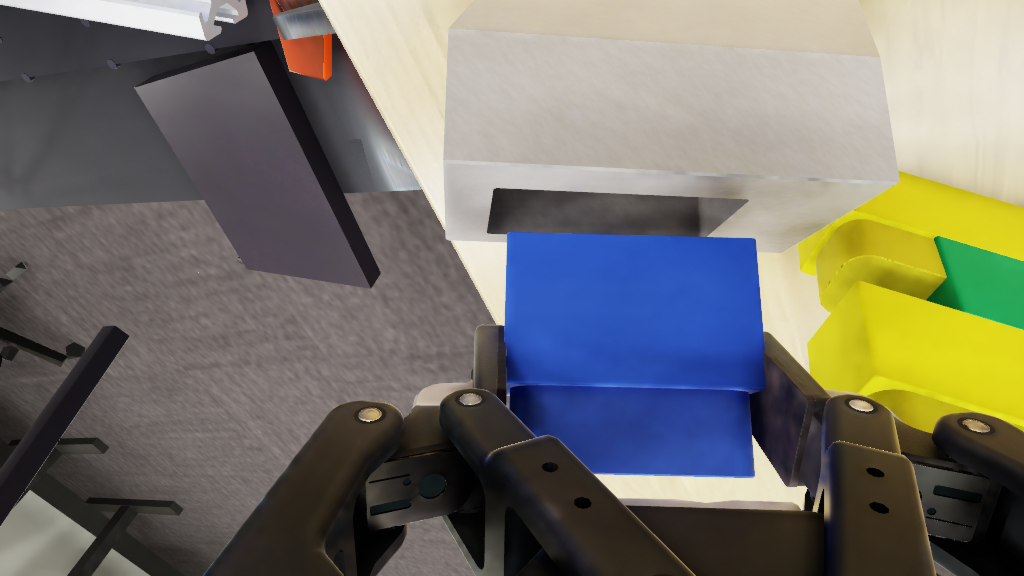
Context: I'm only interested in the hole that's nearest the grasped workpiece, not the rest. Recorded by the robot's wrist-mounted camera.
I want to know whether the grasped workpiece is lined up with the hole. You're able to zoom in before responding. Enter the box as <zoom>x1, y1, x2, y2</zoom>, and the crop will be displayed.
<zoom>400, 76, 900, 576</zoom>
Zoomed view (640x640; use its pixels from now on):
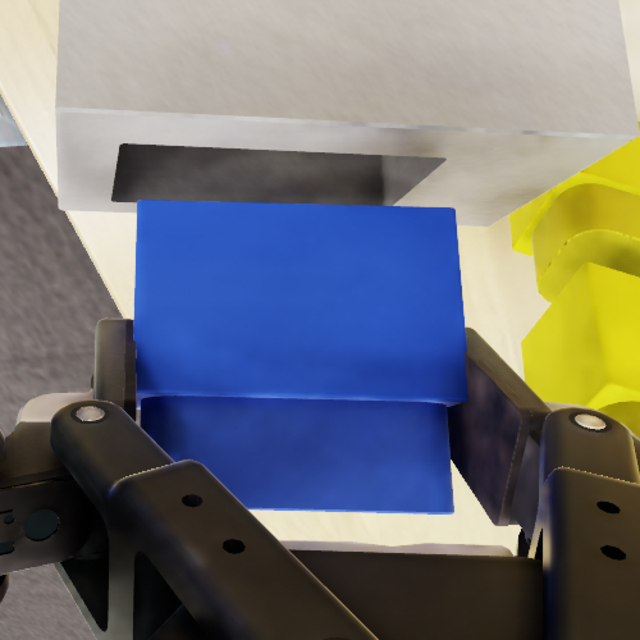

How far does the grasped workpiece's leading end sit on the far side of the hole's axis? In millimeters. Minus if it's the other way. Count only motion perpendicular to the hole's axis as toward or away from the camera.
+2

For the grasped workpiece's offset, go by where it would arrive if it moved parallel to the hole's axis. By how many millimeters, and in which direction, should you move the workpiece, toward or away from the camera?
2 mm toward the camera

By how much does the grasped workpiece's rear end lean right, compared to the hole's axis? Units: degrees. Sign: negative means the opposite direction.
-1

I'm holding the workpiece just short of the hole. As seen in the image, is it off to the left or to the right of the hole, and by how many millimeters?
To the right, 3 mm

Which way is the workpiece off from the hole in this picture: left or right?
right

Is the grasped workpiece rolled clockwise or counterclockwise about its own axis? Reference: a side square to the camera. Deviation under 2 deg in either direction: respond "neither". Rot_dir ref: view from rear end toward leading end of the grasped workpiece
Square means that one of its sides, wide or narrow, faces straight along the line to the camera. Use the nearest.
clockwise

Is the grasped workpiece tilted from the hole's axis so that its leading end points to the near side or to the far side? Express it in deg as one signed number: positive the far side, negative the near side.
+1

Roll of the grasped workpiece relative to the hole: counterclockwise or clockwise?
counterclockwise

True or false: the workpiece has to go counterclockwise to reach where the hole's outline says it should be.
False.
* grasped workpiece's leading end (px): (283, 228)
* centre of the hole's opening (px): (266, 181)
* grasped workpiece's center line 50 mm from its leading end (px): (288, 466)
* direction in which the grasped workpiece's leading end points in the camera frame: [0.02, -0.96, 0.27]
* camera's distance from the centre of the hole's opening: 17.9 cm
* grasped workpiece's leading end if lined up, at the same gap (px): (268, 225)
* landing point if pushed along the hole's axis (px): (281, 184)
